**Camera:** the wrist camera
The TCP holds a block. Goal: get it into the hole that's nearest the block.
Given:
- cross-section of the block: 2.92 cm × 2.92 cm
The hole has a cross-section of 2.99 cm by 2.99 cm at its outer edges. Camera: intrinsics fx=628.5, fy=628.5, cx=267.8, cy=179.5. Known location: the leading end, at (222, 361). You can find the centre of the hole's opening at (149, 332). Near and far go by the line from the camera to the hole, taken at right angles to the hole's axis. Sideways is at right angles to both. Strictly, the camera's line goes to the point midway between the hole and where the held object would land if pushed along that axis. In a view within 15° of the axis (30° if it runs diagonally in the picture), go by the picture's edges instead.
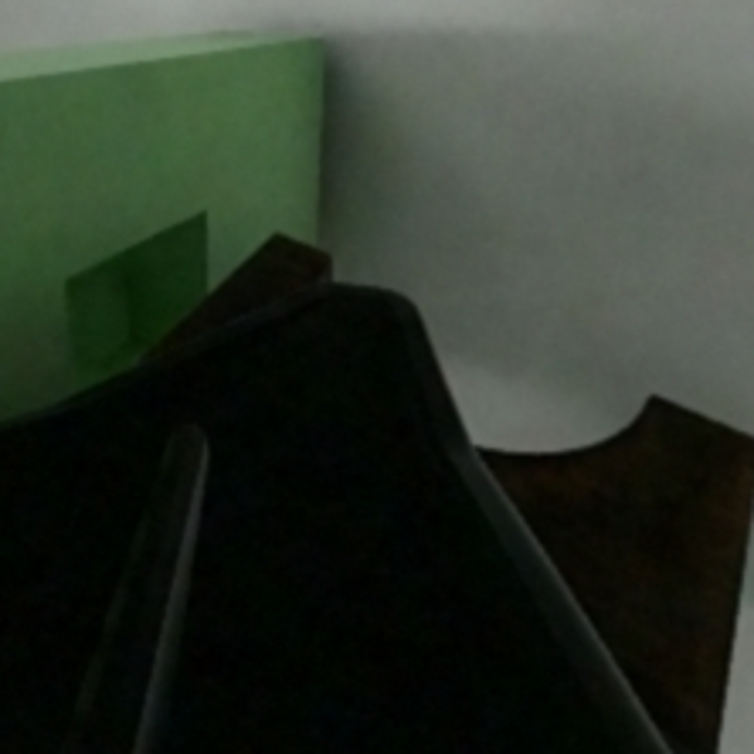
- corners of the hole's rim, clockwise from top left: (63, 279), (207, 208), (209, 369), (81, 479)
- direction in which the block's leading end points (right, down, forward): [-0.80, -0.30, 0.52]
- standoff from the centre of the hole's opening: 11 mm
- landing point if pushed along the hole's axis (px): (162, 339)
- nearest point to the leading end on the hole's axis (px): (211, 354)
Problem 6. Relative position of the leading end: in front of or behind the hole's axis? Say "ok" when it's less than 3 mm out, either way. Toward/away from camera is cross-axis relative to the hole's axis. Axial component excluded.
behind
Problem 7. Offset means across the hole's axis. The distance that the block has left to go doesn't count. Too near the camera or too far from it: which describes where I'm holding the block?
Too far from it.
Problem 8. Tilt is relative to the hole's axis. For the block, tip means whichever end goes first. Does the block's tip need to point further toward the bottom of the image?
Yes
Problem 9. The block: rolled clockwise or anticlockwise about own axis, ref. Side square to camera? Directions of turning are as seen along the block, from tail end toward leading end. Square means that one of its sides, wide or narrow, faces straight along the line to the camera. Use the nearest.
clockwise
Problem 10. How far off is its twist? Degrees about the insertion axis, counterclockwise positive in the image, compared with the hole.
+18.3
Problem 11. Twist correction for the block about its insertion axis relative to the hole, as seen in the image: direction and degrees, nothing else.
clockwise 18.3°
